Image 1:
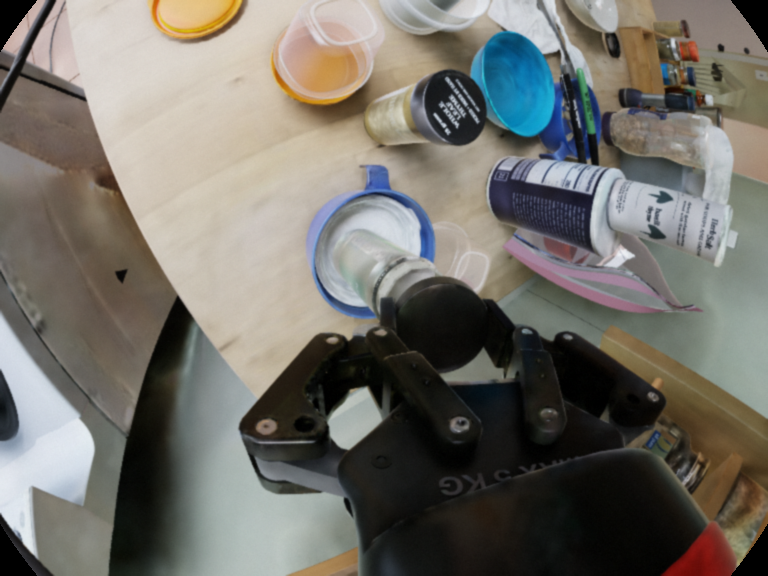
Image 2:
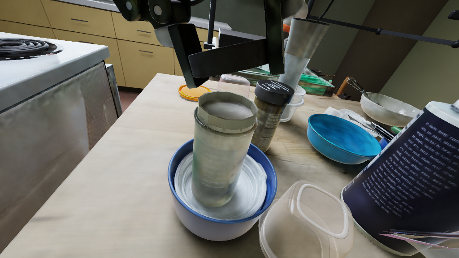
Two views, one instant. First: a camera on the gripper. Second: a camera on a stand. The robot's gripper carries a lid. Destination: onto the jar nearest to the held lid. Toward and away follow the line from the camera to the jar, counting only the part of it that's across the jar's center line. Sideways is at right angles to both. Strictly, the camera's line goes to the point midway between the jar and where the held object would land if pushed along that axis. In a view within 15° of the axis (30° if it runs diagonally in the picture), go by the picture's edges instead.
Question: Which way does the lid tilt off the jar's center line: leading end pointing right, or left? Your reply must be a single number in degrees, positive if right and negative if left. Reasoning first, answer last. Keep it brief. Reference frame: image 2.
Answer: Leading end at (232, 68)
10 mm back along its center line: (229, 51)
If it were straight, that would be at (235, 51)
The difference has a component of 6.0 px left
At about 1.67 px/mm, that's 6.0 / 1.67 = 3.6 mm
Its back end leans asin(3.6 / 10) = 21° that way, so its leading end points right
Answer: 21
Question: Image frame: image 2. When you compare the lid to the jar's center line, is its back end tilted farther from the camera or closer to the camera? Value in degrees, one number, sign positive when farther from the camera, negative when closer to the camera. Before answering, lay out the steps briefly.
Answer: If it were straight, the lid would be seen about 75° from end-on
It's seen about 86° from end-on
Its back end leans 86 - 75 = 11° farther from the camera, so its leading end points closer to the camera
Answer: 11
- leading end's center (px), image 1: (438, 322)
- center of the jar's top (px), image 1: (416, 300)
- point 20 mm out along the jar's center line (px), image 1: (435, 315)
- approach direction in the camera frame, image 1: [-0.42, -0.36, 0.83]
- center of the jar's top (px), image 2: (228, 103)
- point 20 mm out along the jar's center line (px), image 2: (233, 76)
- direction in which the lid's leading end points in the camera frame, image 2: [0.19, 0.89, 0.41]
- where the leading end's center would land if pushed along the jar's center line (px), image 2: (226, 103)
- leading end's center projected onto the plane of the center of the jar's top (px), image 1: (414, 303)
